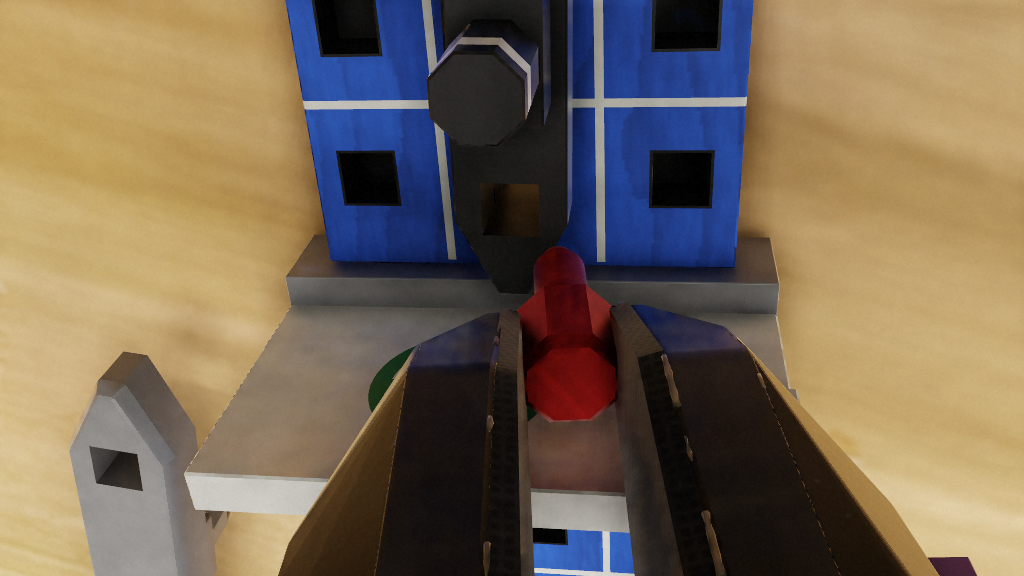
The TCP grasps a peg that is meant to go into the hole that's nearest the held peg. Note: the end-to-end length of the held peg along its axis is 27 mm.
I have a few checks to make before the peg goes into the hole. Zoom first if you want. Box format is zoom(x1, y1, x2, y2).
zoom(430, 180, 700, 450)
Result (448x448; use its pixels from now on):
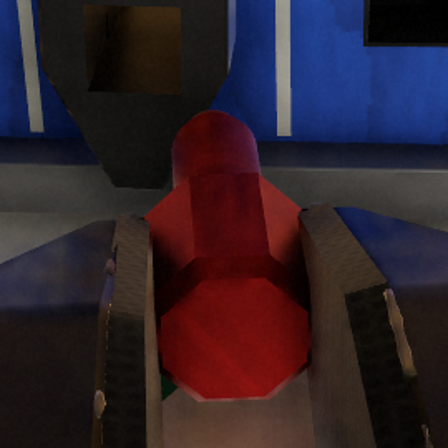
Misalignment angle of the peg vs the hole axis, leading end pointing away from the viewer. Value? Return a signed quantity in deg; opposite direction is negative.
3
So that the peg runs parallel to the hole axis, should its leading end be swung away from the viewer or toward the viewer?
toward
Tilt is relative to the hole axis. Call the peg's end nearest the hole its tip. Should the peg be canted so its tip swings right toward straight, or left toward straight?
Right
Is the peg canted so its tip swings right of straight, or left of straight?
Left
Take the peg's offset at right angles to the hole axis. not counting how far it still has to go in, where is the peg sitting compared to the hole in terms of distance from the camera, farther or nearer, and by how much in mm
farther, 2 mm
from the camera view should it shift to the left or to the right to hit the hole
to the left
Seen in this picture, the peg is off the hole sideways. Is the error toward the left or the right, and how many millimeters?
Toward the right, 8 mm
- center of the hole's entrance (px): (133, 50)
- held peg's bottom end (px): (212, 132)
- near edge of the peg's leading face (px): (220, 102)
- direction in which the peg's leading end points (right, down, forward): [-0.01, -0.50, 0.87]
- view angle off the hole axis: 27°
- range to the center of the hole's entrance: 12.5 cm
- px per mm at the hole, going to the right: 12.7
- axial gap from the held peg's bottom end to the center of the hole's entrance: 0.006 m
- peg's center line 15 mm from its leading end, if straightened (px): (190, 238)
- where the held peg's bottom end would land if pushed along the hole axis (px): (218, 98)
